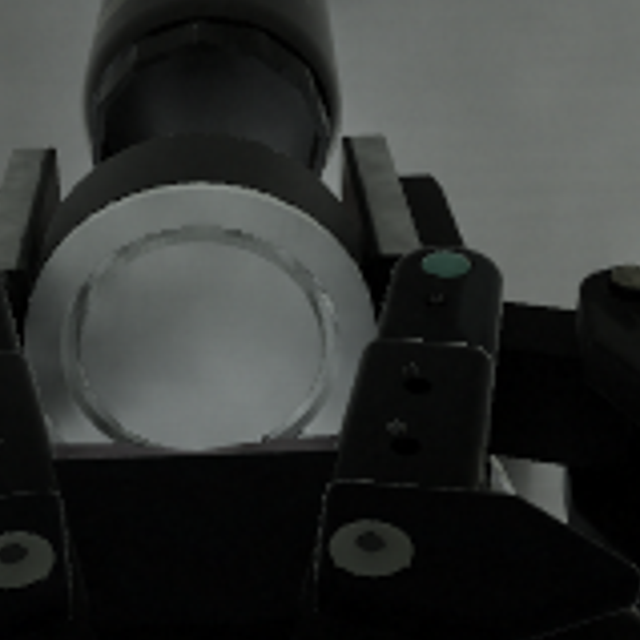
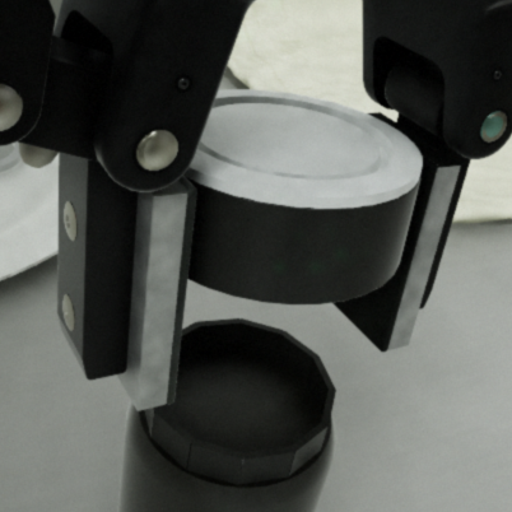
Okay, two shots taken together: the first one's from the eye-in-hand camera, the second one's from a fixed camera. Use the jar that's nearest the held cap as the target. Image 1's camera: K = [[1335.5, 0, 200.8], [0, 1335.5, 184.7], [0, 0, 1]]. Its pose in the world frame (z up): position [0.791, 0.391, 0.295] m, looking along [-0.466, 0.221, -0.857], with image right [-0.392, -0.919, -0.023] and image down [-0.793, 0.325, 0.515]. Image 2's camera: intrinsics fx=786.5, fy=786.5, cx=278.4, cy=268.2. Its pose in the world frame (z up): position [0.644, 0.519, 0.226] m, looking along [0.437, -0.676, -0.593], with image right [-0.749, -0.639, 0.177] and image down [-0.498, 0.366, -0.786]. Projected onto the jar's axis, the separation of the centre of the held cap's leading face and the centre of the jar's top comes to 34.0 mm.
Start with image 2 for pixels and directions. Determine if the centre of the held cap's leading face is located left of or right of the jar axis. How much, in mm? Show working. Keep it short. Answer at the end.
Leading end at (271, 233), jar at (241, 381)
Gap along the axis ≈ 34.0 mm
Pushed straight on, it lands at (240, 383)
Its miss has a component of 1.3 px left
Scale that way ≈ 5.4 px/mm
Offset = 1.3 / 5.4 = 0.2 mm
Answer: 0.2 mm left
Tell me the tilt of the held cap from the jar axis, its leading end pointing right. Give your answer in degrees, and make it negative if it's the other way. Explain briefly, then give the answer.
Leading end at (271, 233)
10 mm back along its center line: (280, 176)
If it were straight, that would be at (283, 180)
The difference has a component of 3.4 px left
At about 6.56 px/mm, that's 3.4 / 6.56 = 0.5 mm
Its back end leans asin(0.5 / 10) = 3° that way, so its leading end points right
Answer: 3
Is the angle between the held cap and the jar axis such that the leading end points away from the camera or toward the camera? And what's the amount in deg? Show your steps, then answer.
If it were straight, the held cap would be seen about 56° from end-on
It's seen about 62° from end-on
Its back end leans 62 - 56 = 6° away from the camera, so its leading end points toward the camera
Answer: 6° toward
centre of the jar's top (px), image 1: (209, 149)
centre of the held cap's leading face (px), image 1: (201, 282)
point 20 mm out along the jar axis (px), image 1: (206, 221)
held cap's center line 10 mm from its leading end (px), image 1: (200, 322)
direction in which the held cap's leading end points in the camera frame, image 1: [0.01, -0.41, 0.91]
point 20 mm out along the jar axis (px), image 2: (259, 299)
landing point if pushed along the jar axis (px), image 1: (206, 150)
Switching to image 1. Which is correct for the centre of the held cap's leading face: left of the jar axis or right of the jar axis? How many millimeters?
0.4 mm left
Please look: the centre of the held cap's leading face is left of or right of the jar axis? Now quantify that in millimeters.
0.4 mm left
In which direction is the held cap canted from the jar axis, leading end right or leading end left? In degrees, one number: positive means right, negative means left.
-1
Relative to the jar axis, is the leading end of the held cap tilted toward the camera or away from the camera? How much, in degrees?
7° away
